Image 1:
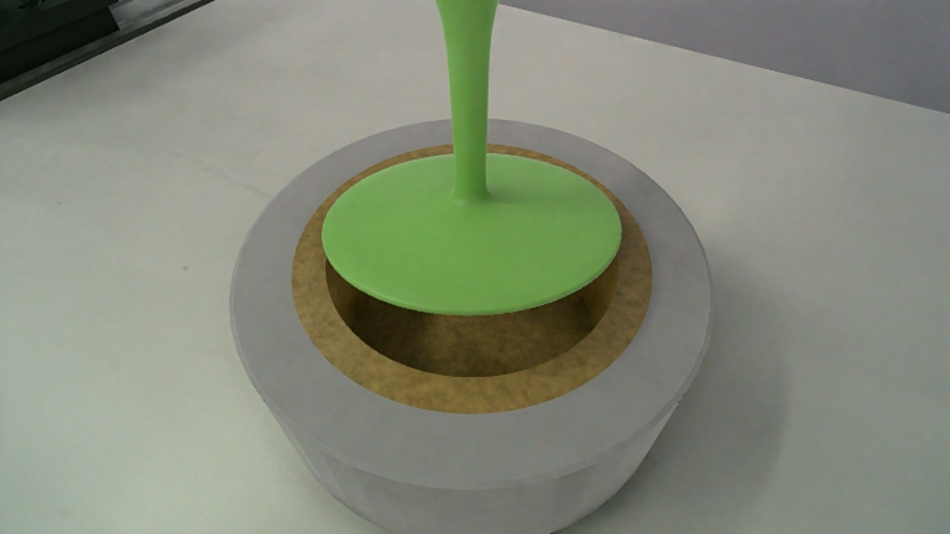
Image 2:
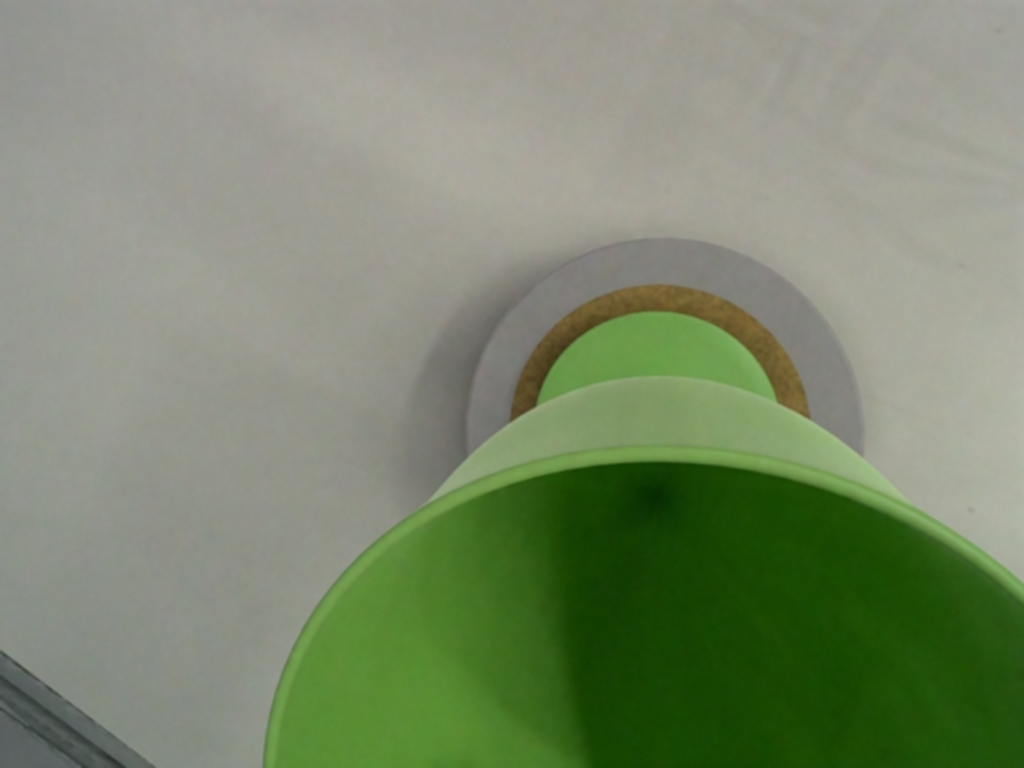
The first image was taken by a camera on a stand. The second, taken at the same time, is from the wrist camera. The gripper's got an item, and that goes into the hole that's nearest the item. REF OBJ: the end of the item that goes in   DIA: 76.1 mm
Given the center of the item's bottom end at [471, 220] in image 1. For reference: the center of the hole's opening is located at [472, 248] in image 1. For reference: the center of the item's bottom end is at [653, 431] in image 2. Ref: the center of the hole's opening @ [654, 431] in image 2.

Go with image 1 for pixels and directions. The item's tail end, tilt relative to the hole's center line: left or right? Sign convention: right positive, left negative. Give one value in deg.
-1
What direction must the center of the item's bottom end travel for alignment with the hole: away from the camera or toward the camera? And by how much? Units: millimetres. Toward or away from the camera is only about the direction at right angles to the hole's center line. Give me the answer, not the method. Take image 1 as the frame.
0.5 mm away
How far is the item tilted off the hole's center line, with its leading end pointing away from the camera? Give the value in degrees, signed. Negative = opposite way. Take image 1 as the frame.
-12
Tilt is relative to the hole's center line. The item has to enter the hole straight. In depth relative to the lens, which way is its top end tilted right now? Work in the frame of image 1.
Away from the lens
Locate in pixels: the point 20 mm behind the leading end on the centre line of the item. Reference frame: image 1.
[470, 148]
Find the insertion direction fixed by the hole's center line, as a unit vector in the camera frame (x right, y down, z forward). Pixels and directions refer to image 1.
[0.00, 0.66, 0.75]
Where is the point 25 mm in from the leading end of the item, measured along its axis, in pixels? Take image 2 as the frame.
[654, 453]
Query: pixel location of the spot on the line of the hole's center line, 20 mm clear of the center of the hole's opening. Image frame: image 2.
[653, 434]
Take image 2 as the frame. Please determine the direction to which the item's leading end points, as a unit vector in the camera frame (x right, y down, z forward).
[0.18, -0.18, 0.97]
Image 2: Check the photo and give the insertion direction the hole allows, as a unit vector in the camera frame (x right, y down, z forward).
[0.21, 0.03, 0.98]
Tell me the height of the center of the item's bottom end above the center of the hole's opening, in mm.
11.6
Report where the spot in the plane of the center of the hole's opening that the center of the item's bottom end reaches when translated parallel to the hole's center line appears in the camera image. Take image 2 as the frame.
[654, 430]
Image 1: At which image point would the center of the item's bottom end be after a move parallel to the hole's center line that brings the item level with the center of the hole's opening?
[471, 250]
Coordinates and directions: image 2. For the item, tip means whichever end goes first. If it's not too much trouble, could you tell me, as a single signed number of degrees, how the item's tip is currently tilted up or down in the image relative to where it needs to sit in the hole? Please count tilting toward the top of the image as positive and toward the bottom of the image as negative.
+12°
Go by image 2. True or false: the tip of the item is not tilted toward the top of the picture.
False
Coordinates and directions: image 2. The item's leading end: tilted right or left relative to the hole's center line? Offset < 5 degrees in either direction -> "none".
none
